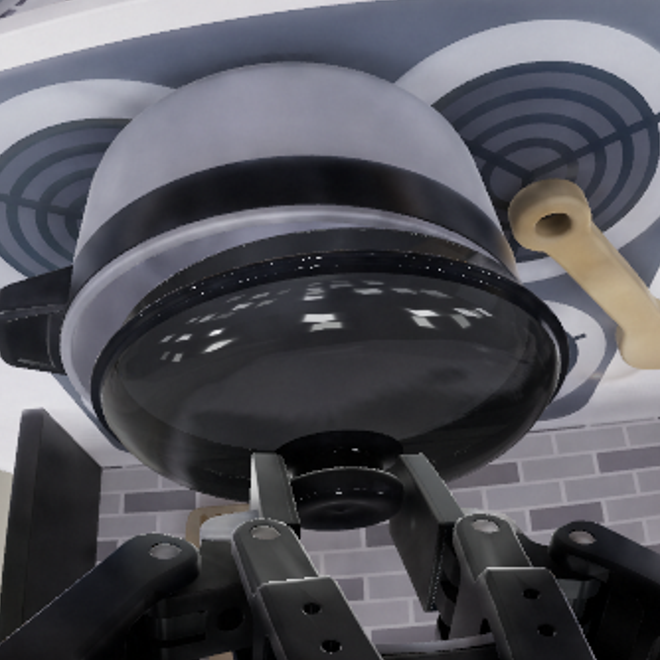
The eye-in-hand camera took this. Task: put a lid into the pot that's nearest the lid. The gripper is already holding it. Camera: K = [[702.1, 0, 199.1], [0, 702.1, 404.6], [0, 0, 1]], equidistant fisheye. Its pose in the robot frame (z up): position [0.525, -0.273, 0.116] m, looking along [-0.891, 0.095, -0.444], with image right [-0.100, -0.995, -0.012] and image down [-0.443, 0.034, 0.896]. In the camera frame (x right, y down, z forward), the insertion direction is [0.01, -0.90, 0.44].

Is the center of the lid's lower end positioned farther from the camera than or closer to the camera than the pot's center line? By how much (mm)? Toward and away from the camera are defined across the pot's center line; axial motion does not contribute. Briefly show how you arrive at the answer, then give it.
Leading end at (329, 368), pot at (296, 371)
Gap along the axis ≈ 2.6 mm
Pushed straight in, it lands at (328, 359)
Its miss has a component of 9.3 px closer to the camera
Scale that way ≈ 1.87 px/mm
Offset = 9.3 / 1.87 = 5.0 mm
So: closer, 5.0 mm
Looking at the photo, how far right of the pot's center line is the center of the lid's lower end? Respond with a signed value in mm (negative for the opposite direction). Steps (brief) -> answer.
Leading end at (329, 368), pot at (296, 371)
Gap along the axis ≈ 2.6 mm
Pushed straight in, it lands at (328, 359)
Its miss has a component of 32.6 px right
Scale that way ≈ 3.81 px/mm
Offset = 32.6 / 3.81 = 8.6 mm
So: 8.6
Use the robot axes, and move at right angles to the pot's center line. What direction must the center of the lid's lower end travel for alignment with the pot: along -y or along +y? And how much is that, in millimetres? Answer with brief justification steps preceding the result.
Move right ≈ -8.6 mm, along [0.08, -1.00, 0.00]
Move farther from the camera ≈ 4.9 mm, along [-1.00, -0.08, 0.00]
y: -8.6 × -1.0 + 4.9 × -0.08 = 8.2 mm
So: +y, 8.2 mm
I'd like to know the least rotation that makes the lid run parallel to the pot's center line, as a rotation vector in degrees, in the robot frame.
[0, 0, 0]
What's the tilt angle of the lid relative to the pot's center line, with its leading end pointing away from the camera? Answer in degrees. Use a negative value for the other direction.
0
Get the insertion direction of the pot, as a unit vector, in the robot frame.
[0.00, 0.00, -1.00]
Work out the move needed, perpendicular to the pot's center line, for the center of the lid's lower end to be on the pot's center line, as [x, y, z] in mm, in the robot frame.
[-5.6, 8.1, 0.0]
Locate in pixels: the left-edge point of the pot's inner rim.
(82, 387)
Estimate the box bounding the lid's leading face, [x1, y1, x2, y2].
[113, 226, 539, 452]
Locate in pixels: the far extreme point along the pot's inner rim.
(305, 455)
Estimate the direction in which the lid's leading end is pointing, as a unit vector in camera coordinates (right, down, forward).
[0.01, -0.89, 0.45]
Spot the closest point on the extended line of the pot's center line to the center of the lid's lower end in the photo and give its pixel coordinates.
(297, 379)
